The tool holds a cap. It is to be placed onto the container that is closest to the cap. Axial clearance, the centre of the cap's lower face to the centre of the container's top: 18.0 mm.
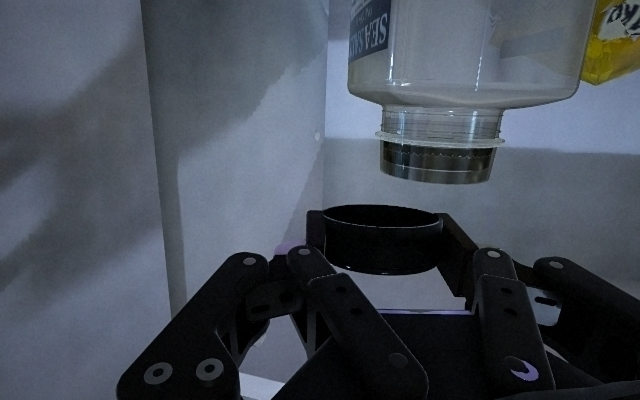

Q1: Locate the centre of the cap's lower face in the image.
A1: (379, 214)
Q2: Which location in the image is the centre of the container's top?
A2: (432, 172)
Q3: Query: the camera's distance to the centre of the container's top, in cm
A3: 17.3 cm
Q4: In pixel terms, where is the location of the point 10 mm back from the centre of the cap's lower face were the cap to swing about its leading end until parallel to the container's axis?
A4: (378, 234)
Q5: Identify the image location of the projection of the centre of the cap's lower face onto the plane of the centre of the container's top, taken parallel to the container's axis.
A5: (382, 175)
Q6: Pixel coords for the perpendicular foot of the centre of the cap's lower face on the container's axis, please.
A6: (427, 209)
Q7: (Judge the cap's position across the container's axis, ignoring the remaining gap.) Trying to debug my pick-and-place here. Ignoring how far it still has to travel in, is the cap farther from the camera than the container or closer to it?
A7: Closer
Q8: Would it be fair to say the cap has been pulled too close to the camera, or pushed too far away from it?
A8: pulled
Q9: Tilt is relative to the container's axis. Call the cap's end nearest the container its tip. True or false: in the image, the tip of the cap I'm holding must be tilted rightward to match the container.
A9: True
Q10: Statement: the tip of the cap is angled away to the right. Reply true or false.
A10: false
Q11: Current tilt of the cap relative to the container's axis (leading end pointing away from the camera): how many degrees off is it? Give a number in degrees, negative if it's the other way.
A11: 7
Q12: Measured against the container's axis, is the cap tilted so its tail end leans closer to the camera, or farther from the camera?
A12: Closer
